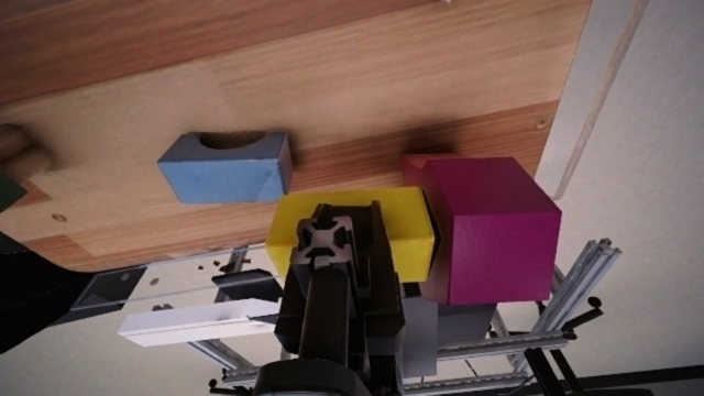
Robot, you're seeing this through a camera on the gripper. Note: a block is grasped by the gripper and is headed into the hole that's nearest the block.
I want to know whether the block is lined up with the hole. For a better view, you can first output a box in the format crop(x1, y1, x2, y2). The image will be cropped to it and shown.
crop(220, 76, 540, 396)
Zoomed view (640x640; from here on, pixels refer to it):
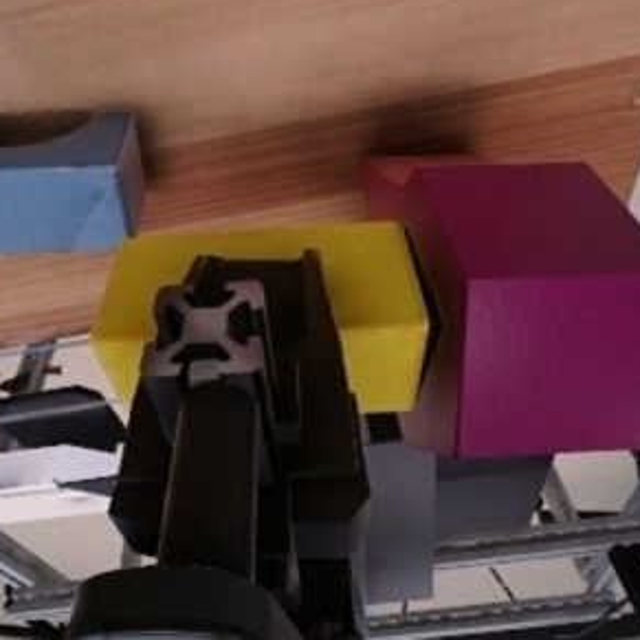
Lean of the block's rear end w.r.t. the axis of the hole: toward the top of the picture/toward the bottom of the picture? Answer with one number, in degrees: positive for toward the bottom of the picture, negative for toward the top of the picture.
1
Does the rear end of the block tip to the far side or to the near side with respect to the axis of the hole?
far side
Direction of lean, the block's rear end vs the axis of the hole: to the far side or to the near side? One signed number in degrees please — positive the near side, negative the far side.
-6
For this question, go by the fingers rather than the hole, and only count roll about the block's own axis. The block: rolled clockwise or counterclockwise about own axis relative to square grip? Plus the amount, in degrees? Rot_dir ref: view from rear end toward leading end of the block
2° clockwise
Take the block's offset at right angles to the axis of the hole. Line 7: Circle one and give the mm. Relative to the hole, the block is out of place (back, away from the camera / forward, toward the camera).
Forward, toward the camera, 12.4 mm
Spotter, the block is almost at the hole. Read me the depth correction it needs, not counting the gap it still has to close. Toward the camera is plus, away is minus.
-12.4 mm
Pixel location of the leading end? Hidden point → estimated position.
(409, 314)
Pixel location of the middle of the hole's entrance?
(408, 315)
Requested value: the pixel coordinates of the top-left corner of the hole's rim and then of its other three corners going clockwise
(404, 221), (443, 325), (413, 409), (384, 308)
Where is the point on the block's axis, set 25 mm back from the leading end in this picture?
(288, 320)
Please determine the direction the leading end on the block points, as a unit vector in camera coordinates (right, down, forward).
[1.00, -0.06, -0.08]
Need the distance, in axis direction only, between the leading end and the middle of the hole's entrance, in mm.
3.7
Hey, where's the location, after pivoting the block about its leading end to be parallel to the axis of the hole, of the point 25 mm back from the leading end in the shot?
(288, 319)
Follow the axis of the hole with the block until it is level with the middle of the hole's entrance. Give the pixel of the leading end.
(426, 313)
